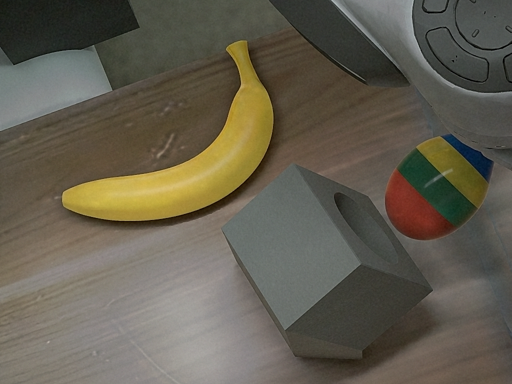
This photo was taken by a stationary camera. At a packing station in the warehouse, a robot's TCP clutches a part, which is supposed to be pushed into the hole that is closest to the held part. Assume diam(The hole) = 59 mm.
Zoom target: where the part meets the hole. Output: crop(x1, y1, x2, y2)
crop(262, 90, 512, 340)
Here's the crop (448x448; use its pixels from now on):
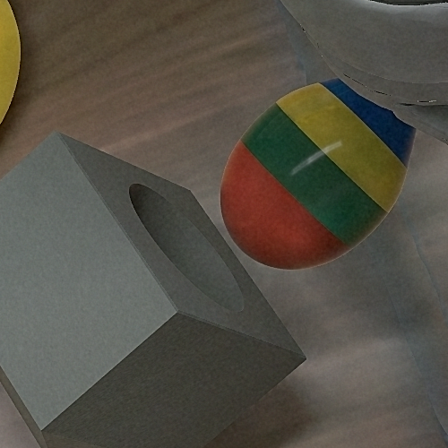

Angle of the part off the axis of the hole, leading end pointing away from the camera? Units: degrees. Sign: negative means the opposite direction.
-11
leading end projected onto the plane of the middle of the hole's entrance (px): (212, 275)
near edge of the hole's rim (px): (170, 260)
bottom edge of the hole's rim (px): (242, 310)
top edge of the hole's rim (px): (131, 184)

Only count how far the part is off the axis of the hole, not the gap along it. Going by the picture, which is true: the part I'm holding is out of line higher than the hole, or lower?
lower

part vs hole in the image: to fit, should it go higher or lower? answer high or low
high
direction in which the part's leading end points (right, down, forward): [-0.69, 0.72, 0.09]
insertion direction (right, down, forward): [-0.71, 0.65, 0.28]

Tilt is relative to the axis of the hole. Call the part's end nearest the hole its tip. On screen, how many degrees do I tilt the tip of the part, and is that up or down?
5°, up

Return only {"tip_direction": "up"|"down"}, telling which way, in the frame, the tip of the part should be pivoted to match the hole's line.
{"tip_direction": "up"}
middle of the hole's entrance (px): (186, 247)
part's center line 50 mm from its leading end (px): (340, 147)
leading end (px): (241, 250)
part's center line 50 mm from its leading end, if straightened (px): (347, 158)

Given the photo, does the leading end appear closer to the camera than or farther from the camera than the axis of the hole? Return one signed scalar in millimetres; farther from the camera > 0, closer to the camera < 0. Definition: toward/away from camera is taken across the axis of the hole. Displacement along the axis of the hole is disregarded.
1
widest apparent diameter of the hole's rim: 167 px
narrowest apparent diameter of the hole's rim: 41 px
